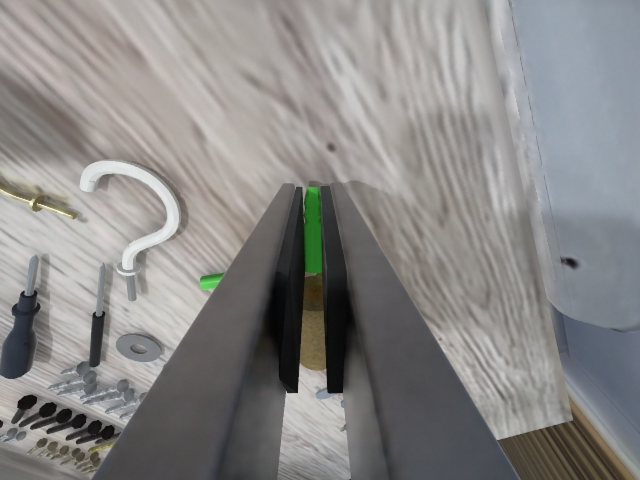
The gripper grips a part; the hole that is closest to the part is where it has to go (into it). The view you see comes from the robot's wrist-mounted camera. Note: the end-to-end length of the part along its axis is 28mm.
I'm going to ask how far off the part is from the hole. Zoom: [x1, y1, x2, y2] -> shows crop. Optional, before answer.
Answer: [220, 170, 380, 330]
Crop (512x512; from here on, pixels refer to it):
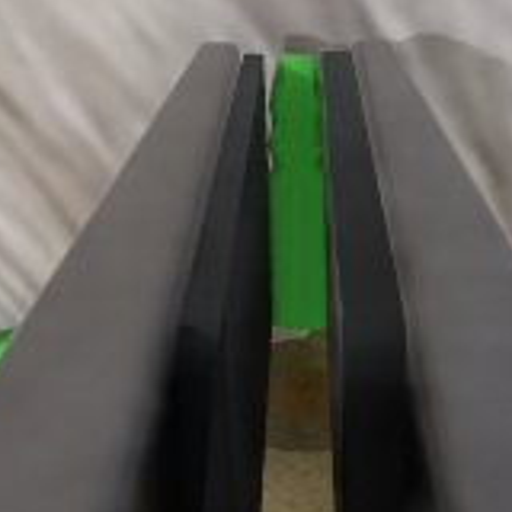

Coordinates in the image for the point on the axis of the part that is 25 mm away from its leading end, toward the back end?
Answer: (296,85)

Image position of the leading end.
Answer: (302,321)

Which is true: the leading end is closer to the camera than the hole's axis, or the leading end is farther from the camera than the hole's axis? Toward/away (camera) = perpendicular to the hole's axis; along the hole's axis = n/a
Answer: farther

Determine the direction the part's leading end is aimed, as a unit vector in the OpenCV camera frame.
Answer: [0.02, 0.99, 0.16]

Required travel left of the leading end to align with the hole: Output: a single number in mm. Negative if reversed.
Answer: -0.2

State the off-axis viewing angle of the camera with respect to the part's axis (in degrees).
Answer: 74 deg

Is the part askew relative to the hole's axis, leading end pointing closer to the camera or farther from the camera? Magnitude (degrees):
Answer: closer, 23 deg

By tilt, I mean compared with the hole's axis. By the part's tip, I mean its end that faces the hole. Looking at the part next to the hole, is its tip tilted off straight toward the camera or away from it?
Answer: Its tip is tilted off toward the camera.

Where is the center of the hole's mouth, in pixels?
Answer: (307,390)

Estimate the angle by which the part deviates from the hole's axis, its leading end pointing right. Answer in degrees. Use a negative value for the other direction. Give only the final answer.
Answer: -1

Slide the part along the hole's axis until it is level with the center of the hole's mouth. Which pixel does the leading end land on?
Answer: (304,364)
